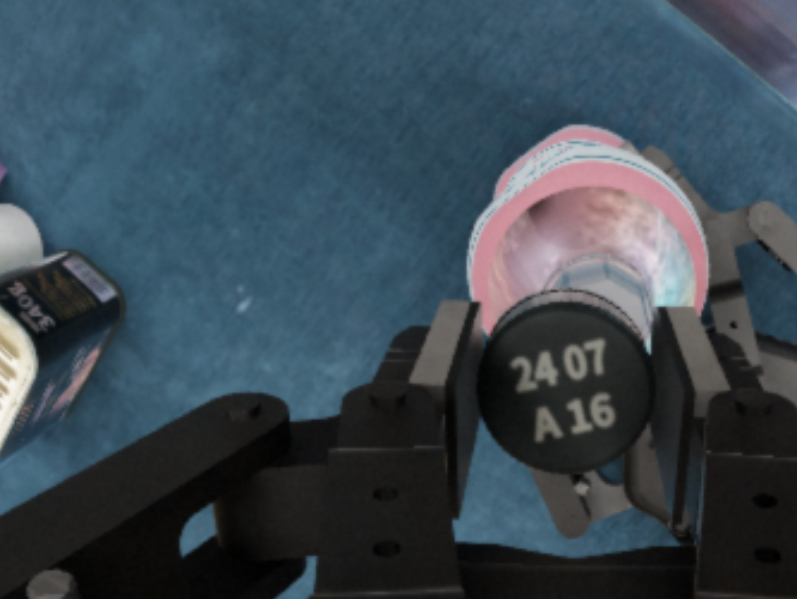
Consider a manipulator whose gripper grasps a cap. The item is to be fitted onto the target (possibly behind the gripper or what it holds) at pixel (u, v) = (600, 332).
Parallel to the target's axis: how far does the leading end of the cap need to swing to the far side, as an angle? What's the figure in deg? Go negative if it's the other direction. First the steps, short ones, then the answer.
Leading end at x=565, y=369
10 mm back along its center line: x=565, y=380
If it were straight, that would be at x=566, y=387
The difference has a component of 6.8 px to the near side
At about 5.35 px/mm, that's 6.8 / 5.35 = 1.3 mm
Its back end leans asin(1.3 / 10) = 7° that way, so its leading end points to the far side
Answer: -7
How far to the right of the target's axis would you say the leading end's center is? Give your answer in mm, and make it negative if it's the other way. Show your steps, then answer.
Leading end at x=565, y=369, target at x=600, y=332
Gap along the axis ≈ 24.3 mm
Pushed straight on, it lands at x=563, y=332
Its miss has a component of 36.8 px left
Scale that way ≈ 4.7 px/mm
Offset = 36.8 / 4.7 = 7.8 mm
Answer: -7.8
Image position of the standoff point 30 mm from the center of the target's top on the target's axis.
x=609, y=378
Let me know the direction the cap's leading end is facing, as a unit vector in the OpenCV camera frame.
[0.00, -0.02, 1.00]
